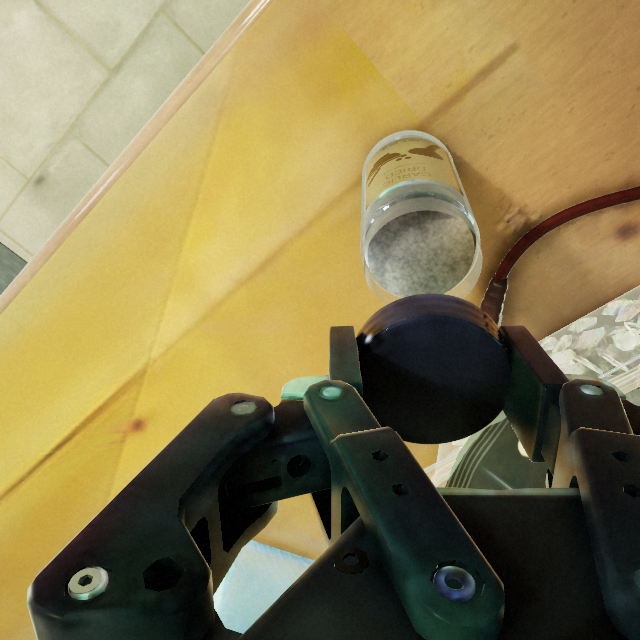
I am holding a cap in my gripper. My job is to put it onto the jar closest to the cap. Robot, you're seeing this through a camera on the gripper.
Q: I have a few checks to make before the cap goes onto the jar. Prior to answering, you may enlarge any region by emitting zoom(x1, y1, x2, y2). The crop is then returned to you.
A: zoom(220, 160, 560, 500)
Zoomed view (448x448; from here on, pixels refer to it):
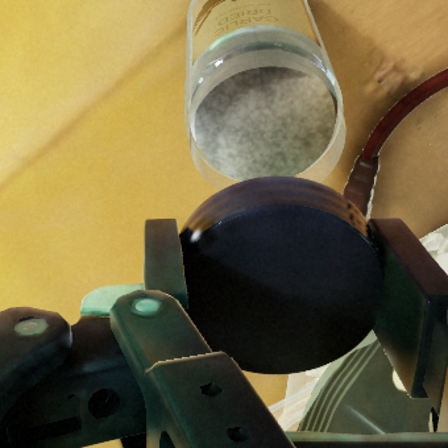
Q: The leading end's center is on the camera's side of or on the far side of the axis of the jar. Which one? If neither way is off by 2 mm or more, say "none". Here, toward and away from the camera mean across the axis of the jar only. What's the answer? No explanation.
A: far side
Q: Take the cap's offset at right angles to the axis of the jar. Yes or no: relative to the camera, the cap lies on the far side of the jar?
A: Yes
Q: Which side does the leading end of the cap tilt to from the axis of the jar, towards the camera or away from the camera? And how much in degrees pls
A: away, 2°
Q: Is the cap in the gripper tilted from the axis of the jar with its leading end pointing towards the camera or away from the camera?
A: away
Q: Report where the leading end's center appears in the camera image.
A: (273, 262)
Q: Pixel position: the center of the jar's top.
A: (264, 124)
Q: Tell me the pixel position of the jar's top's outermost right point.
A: (335, 112)
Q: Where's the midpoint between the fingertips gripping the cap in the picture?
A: (269, 257)
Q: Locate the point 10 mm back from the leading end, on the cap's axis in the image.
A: (276, 289)
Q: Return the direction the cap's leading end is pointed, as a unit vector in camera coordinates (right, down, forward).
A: [0.08, -0.52, 0.85]
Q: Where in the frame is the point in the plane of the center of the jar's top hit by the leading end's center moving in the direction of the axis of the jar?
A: (259, 166)
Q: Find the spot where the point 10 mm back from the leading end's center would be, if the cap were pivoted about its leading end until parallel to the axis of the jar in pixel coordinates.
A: (277, 290)
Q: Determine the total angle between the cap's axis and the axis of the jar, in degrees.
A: 2°
